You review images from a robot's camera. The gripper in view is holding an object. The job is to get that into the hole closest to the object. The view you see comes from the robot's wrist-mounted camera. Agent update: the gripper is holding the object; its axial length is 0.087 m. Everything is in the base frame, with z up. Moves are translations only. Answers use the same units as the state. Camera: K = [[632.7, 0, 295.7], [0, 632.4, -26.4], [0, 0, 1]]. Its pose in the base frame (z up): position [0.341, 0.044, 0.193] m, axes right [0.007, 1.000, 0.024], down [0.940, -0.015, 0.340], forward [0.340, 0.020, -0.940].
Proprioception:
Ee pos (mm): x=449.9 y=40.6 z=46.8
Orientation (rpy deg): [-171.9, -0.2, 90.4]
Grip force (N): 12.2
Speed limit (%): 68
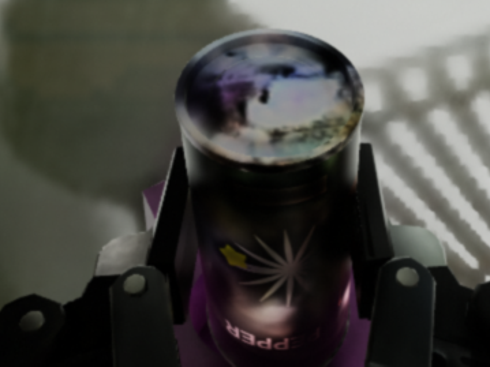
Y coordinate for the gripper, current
40.6
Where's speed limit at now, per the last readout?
68%
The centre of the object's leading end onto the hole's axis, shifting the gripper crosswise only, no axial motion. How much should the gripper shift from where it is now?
x=0.0 y=-6.1 z=-7.0
